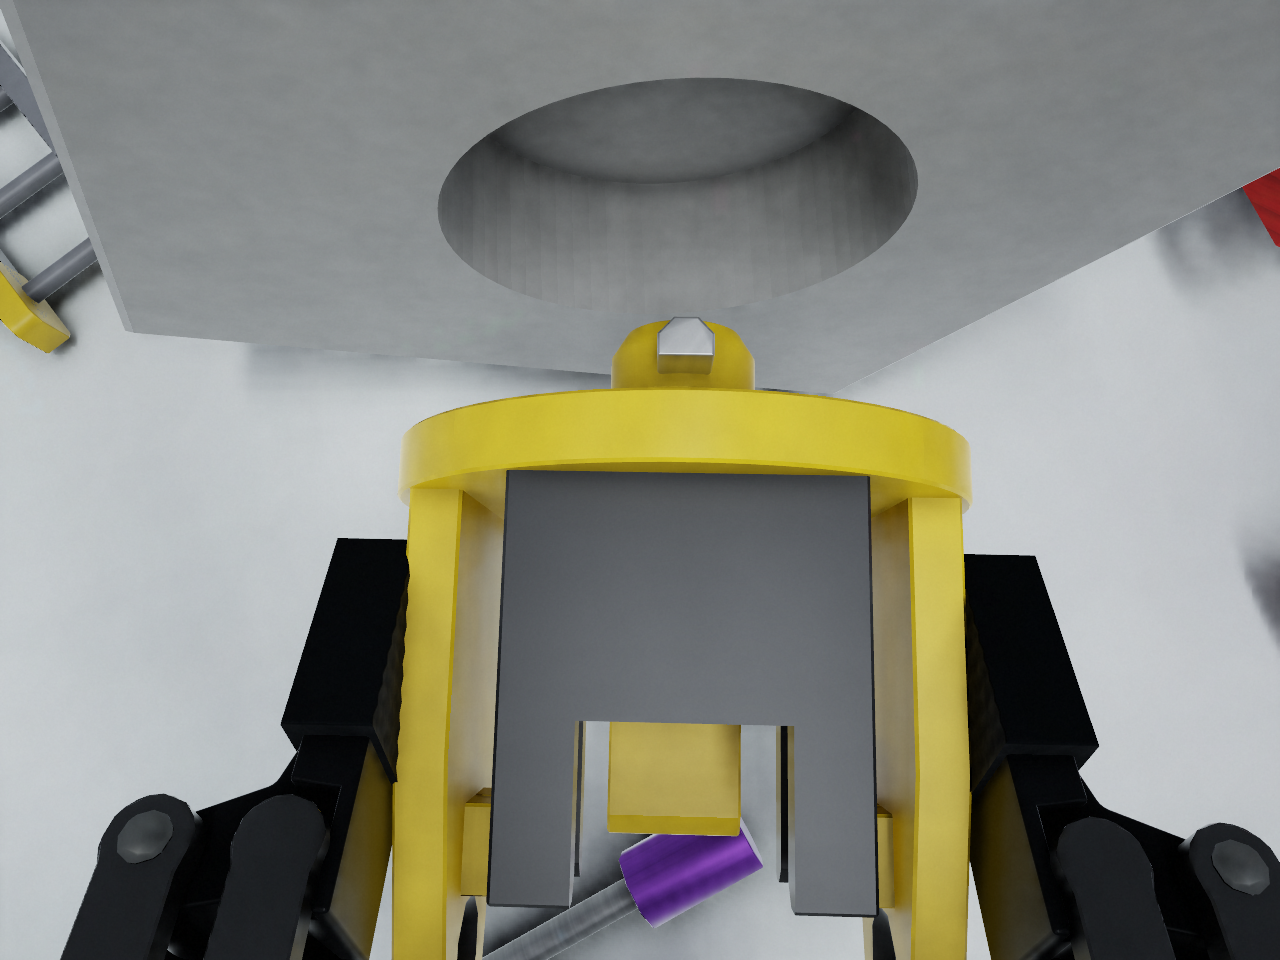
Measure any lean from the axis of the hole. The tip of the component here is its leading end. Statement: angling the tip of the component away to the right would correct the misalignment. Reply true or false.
false

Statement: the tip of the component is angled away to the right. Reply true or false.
true

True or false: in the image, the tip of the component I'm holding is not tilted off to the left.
True

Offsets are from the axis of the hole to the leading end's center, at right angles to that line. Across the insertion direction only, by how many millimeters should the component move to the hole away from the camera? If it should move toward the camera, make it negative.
+14.2 mm

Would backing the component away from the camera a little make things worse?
No

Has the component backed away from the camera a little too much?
No

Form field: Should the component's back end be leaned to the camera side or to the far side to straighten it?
The back end should be leaned 2° to the camera side.
